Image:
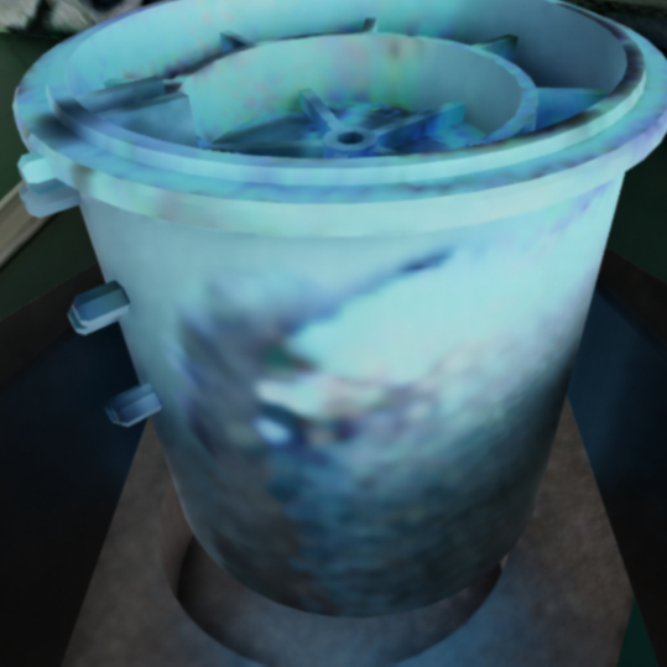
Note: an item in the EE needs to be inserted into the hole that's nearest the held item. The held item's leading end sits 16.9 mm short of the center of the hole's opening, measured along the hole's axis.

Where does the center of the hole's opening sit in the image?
x=337, y=490

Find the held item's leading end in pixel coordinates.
x=359, y=432

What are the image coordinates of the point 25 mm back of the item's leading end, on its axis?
x=355, y=296

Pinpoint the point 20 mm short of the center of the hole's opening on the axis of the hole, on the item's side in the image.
x=332, y=396

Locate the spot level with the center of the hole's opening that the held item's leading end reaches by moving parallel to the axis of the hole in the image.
x=361, y=512

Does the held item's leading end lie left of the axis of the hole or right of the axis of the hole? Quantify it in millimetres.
3.7 mm right

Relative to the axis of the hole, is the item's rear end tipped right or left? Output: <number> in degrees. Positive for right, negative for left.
0

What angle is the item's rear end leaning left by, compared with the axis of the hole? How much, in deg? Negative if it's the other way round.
0

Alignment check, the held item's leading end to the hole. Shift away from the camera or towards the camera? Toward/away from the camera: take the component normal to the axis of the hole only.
Away

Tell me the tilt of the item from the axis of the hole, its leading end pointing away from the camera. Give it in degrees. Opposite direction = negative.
+7

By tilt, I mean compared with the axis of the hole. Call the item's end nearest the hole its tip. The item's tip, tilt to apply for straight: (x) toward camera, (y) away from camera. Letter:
x
